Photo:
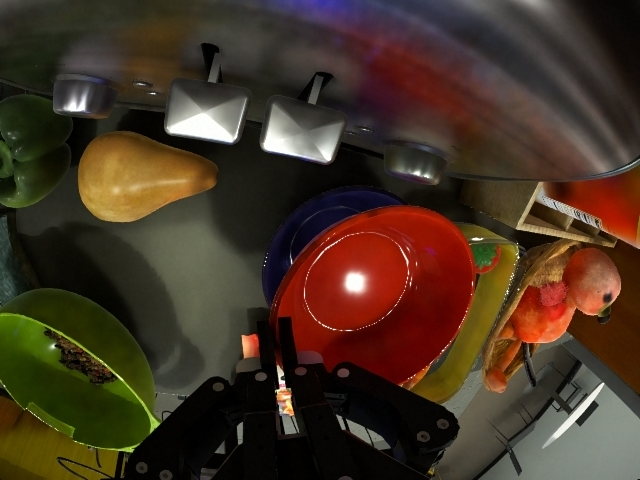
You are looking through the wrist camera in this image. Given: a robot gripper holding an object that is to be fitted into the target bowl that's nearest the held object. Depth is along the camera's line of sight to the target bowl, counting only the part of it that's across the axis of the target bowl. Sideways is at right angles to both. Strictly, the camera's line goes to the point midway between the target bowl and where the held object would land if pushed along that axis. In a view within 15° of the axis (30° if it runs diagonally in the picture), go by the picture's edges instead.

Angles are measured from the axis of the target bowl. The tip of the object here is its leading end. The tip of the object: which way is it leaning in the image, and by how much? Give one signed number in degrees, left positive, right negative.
2.3°
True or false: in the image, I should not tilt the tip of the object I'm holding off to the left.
True
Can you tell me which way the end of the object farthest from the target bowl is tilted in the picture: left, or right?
Right
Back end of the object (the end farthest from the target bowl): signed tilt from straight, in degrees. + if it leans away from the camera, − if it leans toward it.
-1.6°
